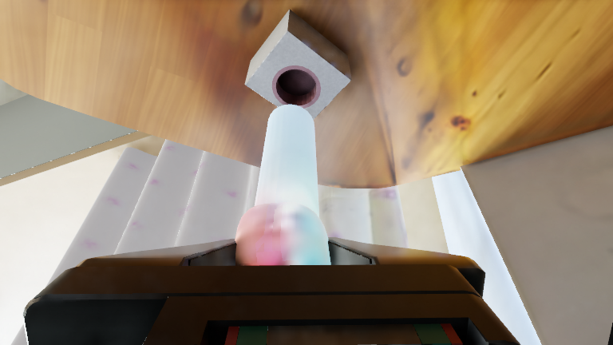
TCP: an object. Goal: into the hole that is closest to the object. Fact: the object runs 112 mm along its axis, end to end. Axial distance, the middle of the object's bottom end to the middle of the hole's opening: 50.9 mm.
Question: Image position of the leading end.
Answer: (291, 124)
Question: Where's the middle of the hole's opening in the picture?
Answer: (296, 88)
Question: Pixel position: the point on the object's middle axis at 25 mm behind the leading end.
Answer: (289, 148)
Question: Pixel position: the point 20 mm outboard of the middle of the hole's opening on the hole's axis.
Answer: (295, 104)
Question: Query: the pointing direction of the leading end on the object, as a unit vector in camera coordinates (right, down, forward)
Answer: [0.00, -0.55, 0.83]
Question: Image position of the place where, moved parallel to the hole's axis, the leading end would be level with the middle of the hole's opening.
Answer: (294, 79)
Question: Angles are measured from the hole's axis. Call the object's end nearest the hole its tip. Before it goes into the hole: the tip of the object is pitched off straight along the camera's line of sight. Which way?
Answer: Away from the lens
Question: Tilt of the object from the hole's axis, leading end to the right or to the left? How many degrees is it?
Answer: 0°
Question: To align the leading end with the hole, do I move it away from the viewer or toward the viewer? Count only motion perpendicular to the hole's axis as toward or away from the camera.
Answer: away
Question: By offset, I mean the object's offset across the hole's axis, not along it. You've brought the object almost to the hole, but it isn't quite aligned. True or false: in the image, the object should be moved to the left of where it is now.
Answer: False
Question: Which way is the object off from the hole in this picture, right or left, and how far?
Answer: Left, 1.8 mm
